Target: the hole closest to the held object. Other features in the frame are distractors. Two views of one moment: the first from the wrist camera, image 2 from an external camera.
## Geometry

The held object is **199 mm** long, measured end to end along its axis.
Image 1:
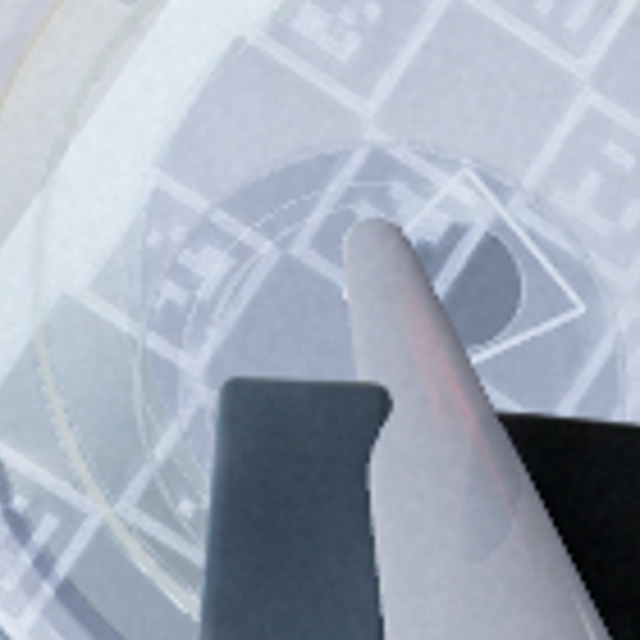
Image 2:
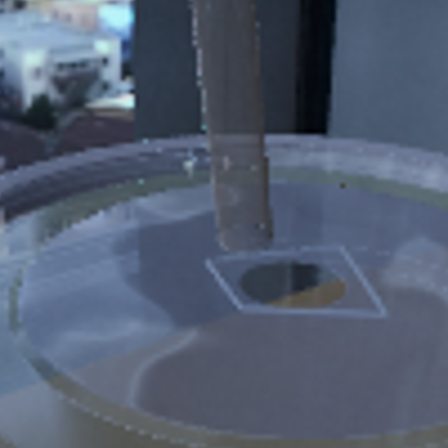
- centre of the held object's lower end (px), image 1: (377, 250)
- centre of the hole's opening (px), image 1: (472, 274)
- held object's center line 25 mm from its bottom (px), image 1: (382, 269)
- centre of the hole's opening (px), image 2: (307, 276)
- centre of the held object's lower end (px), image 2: (246, 239)
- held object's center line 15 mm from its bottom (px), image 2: (233, 111)
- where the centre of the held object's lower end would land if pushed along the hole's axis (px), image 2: (246, 253)
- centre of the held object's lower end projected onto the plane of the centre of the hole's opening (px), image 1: (376, 252)
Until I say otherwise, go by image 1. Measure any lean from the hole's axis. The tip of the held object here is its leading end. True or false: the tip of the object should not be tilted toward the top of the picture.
True
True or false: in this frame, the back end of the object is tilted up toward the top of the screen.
False
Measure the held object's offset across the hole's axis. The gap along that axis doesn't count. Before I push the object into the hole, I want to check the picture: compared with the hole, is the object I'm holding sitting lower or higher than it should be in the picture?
higher
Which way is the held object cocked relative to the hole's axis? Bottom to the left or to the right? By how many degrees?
right, 0.5°
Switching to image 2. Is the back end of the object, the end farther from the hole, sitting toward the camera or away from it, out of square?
Toward the camera
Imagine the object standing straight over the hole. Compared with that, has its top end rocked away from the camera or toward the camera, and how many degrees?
Toward the camera, 8.4 degrees.
